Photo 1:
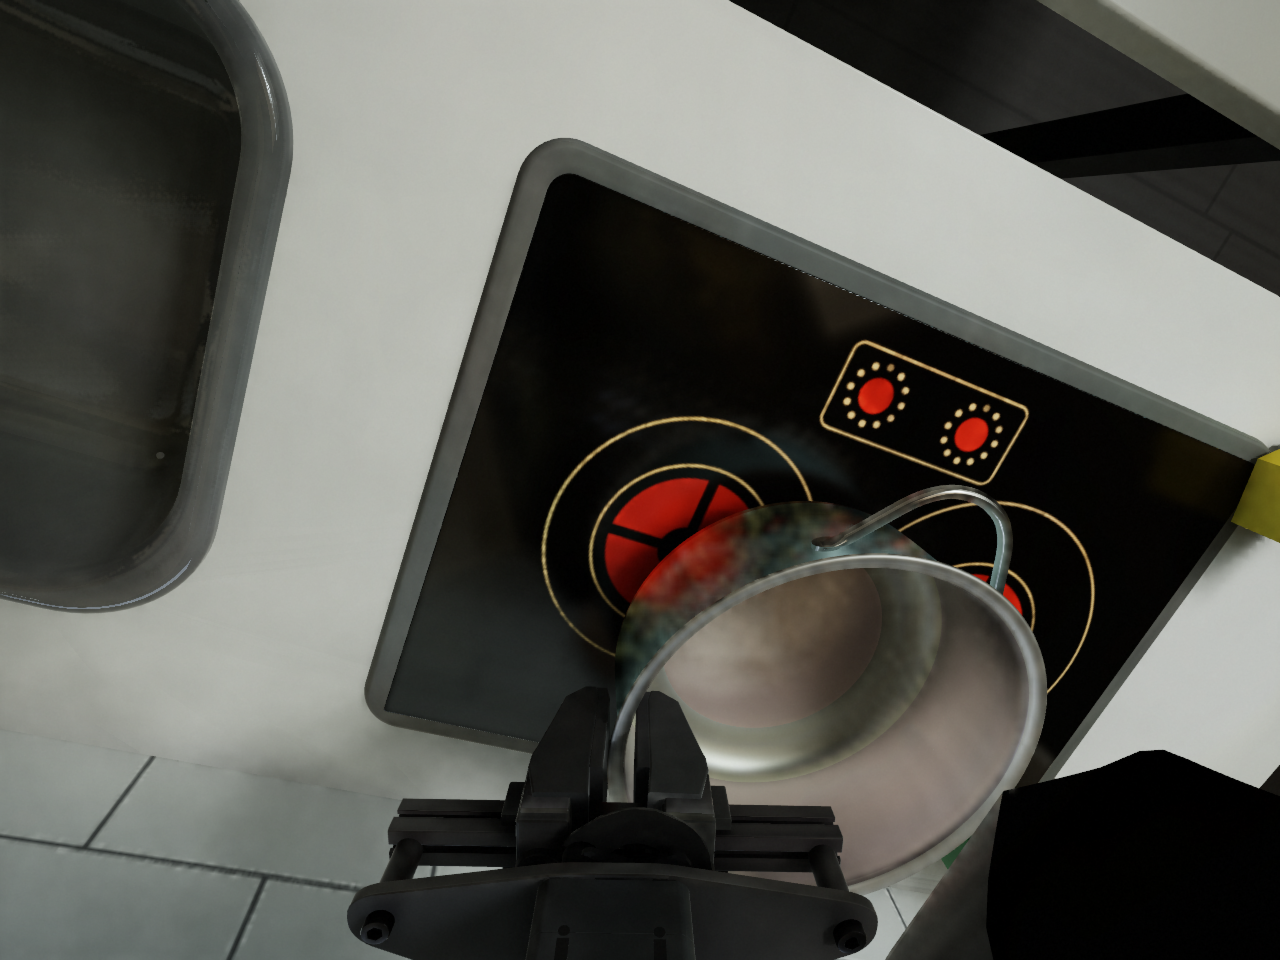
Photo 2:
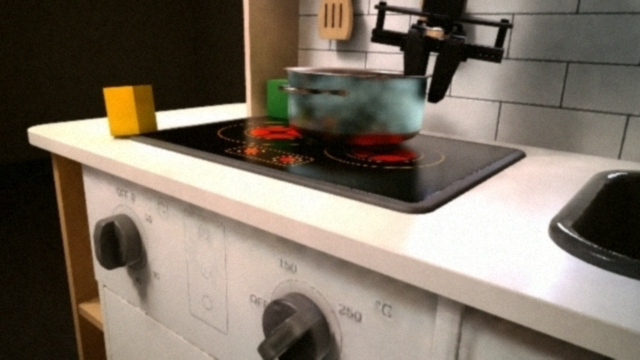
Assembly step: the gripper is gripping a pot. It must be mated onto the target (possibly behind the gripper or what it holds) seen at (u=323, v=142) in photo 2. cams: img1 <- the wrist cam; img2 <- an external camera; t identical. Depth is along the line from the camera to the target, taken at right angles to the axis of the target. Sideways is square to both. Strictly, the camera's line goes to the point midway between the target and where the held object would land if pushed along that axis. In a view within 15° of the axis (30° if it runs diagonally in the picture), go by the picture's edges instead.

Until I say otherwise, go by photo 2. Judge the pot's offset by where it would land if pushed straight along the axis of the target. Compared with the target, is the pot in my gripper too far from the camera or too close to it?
It's too far from the camera.
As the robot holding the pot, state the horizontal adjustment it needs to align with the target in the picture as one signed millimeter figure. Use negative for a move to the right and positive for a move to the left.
+25.6 mm
